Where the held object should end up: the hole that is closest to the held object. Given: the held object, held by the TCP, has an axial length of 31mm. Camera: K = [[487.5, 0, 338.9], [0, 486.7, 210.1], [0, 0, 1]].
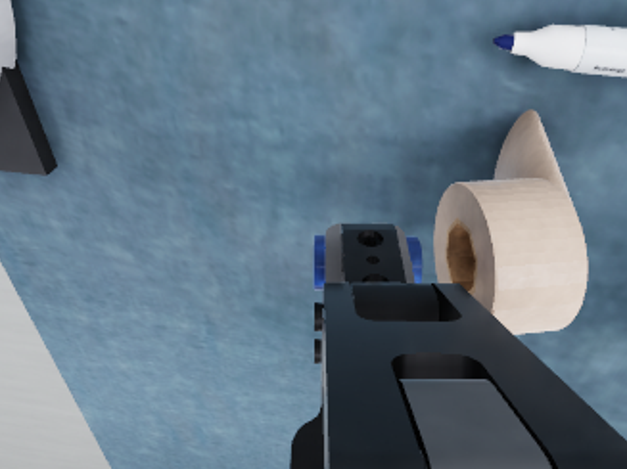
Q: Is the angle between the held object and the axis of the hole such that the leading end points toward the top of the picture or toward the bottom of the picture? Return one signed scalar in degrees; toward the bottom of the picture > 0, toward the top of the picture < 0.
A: 4

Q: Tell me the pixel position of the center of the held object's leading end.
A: x=417, y=262

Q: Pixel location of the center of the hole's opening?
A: x=460, y=259

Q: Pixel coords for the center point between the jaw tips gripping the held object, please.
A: x=362, y=278

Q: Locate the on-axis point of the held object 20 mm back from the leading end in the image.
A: x=351, y=262

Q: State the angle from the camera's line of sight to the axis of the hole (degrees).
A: 68

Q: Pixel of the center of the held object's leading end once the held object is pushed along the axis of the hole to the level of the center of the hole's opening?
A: x=455, y=259

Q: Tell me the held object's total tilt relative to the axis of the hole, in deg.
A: 7
